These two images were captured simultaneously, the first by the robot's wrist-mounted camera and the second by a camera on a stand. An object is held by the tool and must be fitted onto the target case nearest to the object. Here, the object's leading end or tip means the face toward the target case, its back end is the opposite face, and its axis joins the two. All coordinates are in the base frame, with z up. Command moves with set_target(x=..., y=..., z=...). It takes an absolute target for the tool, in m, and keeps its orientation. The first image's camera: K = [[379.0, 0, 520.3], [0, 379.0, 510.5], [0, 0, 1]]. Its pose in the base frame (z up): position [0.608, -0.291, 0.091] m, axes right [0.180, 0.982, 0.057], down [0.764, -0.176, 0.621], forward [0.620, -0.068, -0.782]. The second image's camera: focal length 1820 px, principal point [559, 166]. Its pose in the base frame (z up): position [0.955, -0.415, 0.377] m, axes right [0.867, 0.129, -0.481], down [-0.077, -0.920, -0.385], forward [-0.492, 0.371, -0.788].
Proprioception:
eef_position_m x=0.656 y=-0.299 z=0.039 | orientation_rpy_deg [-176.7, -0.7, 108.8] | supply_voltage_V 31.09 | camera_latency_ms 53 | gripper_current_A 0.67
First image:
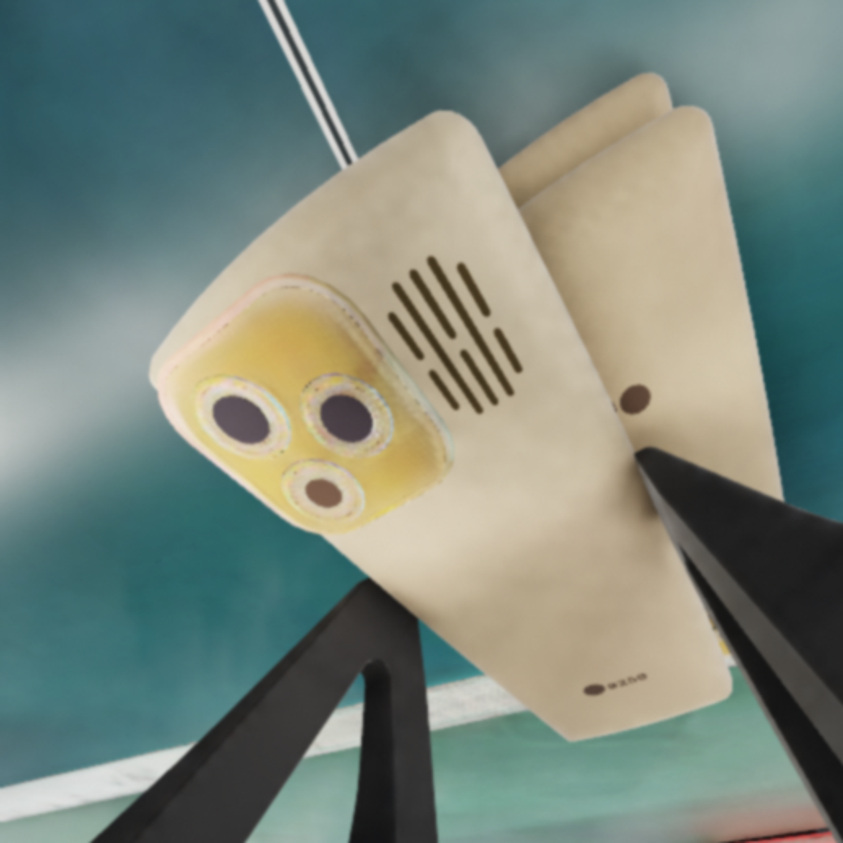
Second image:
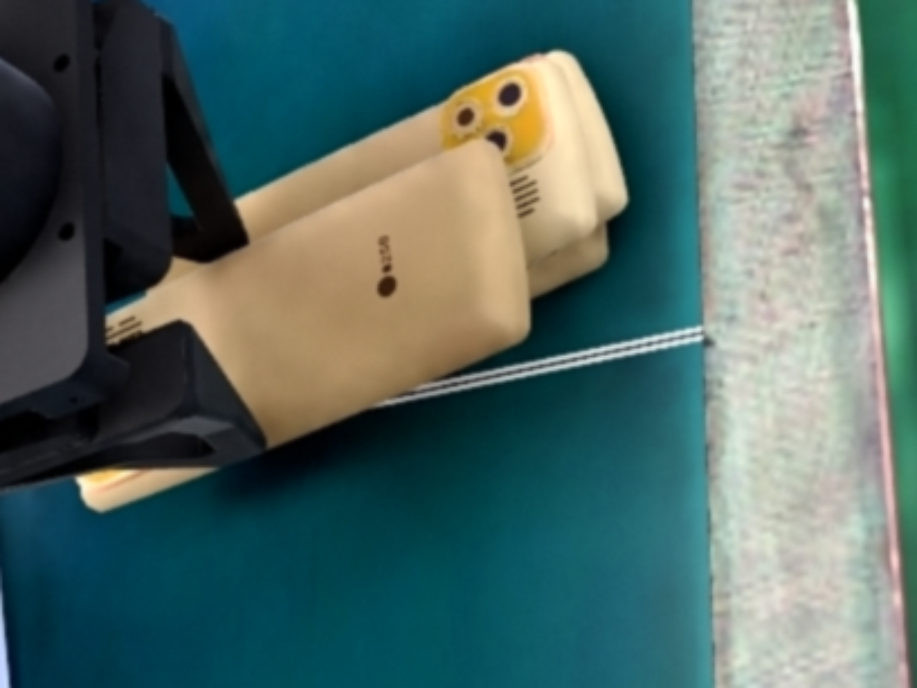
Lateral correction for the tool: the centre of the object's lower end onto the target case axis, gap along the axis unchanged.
set_target(x=0.659, y=-0.268, z=0.039)
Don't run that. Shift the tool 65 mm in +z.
set_target(x=0.656, y=-0.299, z=0.104)
